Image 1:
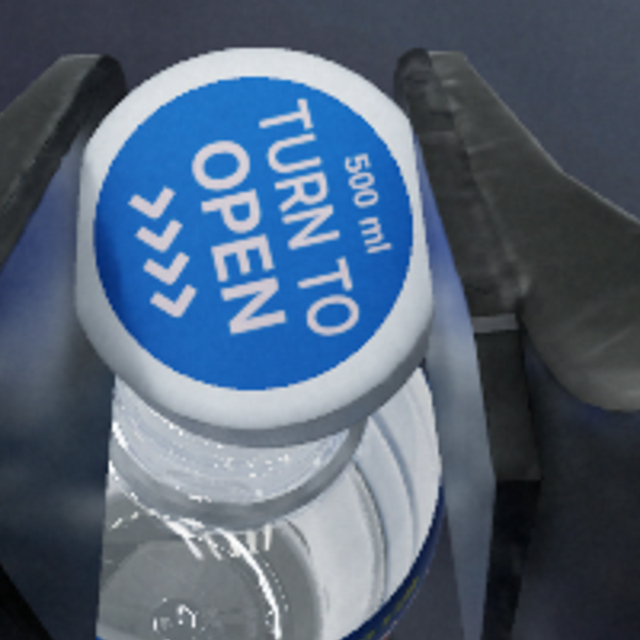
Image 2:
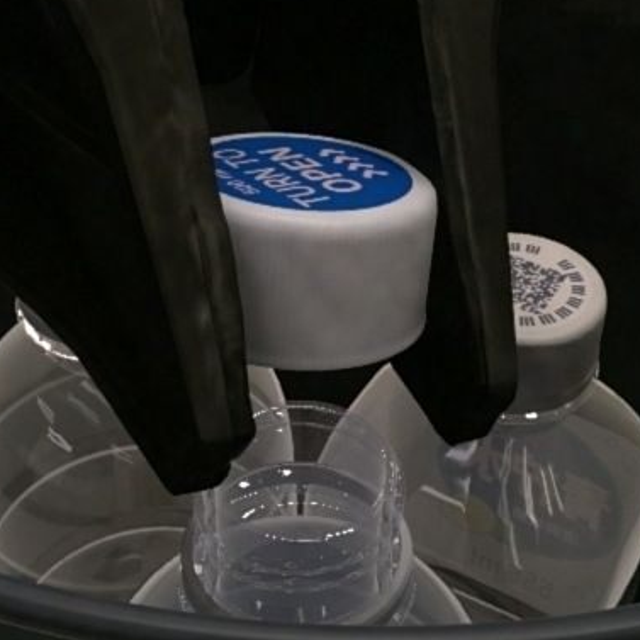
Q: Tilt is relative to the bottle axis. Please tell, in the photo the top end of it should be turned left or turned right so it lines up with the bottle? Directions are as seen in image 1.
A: right

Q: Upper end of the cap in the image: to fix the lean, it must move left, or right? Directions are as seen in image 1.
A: right

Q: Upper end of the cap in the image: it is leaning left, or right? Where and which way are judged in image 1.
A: left

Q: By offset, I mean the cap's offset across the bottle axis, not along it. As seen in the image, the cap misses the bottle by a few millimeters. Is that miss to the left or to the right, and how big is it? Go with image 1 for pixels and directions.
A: To the right, 1.1 mm

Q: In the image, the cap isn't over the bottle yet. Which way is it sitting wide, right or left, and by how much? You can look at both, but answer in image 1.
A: Right, 1.1 mm

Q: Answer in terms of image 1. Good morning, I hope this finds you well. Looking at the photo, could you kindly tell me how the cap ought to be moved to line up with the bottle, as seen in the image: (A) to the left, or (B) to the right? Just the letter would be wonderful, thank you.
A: A

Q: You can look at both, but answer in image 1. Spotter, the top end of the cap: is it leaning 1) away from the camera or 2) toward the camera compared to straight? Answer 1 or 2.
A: 2

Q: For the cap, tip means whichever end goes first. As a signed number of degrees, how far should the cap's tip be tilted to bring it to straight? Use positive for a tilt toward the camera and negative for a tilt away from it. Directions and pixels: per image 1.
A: +13°

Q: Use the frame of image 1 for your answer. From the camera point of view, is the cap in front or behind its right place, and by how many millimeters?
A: In front, 2.1 mm

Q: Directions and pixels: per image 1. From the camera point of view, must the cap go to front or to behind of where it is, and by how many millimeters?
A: To behind, 2.1 mm

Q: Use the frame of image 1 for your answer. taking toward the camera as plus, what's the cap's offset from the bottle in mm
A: +2.1 mm
